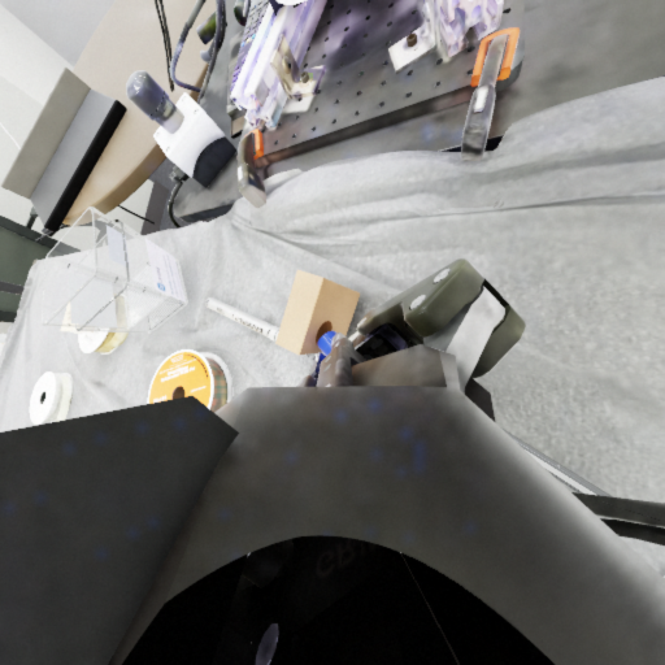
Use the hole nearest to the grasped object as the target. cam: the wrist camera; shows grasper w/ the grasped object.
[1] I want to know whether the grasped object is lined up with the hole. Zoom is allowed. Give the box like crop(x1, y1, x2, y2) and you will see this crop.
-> crop(250, 250, 380, 380)
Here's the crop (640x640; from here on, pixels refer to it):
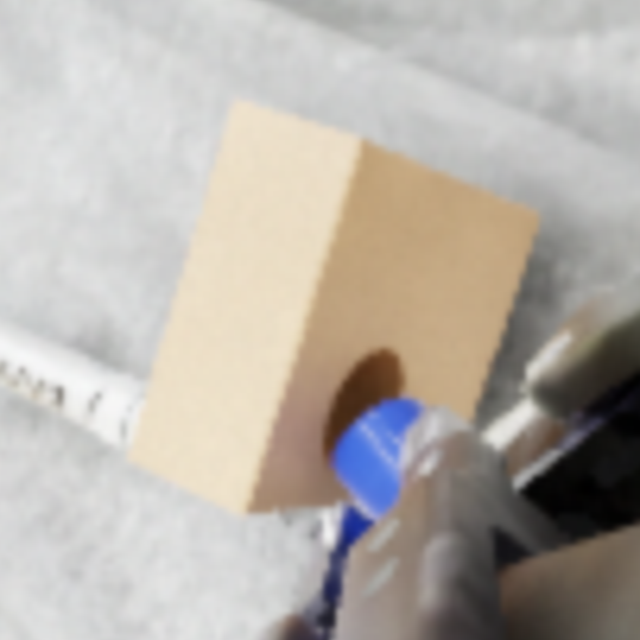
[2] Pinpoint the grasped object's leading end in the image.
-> (379, 438)
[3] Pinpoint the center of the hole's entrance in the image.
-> (364, 412)
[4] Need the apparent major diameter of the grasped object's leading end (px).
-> 112
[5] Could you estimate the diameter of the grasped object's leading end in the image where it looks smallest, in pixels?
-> 55
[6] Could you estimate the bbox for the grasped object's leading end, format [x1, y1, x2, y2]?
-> [331, 396, 424, 478]
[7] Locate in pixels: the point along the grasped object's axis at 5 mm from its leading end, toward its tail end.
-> (397, 461)
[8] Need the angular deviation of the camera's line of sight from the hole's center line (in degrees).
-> 62
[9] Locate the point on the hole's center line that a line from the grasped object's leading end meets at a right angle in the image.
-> (393, 425)
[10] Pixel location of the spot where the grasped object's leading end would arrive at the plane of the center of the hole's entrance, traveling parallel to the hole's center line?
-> (350, 425)
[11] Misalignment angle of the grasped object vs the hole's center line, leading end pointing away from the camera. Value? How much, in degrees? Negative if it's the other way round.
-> 5
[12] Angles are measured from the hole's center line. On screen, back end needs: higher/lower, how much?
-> Higher, 23°
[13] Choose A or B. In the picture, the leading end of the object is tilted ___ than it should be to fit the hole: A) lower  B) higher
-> B
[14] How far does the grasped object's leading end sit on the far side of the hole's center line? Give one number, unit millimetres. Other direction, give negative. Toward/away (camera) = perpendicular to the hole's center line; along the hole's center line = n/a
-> -3
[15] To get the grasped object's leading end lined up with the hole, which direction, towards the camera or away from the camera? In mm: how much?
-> 3 mm away
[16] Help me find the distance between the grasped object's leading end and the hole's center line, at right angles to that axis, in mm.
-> 4
